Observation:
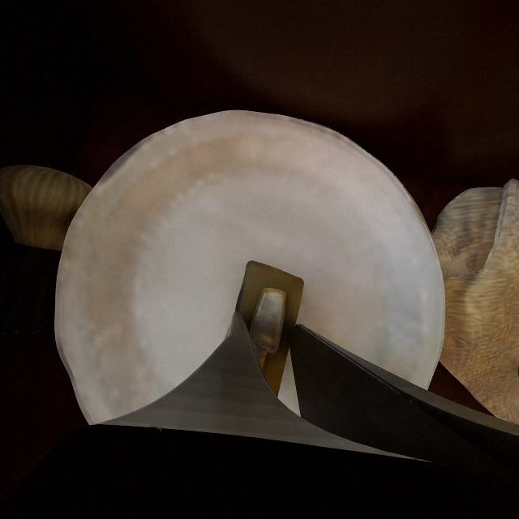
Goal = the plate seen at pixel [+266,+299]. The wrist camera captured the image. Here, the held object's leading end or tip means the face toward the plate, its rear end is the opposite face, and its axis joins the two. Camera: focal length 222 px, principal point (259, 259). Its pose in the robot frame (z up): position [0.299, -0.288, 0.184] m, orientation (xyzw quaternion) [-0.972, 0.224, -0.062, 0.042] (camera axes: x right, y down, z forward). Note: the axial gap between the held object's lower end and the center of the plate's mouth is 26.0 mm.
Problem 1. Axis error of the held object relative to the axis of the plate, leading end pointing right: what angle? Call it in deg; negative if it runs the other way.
-5
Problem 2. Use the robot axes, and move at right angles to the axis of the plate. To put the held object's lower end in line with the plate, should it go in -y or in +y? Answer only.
+y
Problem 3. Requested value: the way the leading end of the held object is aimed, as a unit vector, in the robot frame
[0.00, 0.19, -0.98]
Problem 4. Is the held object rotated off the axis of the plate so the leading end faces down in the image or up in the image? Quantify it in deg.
up, 10°
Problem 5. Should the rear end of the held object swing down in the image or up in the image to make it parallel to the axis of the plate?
up
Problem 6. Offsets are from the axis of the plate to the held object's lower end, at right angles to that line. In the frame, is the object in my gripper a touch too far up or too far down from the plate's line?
down
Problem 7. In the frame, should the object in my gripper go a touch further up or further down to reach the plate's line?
up
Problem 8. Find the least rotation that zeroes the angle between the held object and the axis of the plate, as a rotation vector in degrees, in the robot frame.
[-11, 0, 0]
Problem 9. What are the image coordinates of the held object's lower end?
(261, 333)
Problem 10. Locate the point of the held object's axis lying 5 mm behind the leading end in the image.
(263, 337)
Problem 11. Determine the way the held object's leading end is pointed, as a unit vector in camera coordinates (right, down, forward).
[-0.18, -0.06, 0.98]
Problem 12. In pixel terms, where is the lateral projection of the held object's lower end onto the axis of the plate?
(273, 302)
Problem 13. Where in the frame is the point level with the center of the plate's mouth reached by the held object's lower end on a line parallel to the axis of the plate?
(257, 324)
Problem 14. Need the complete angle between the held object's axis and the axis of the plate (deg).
11°
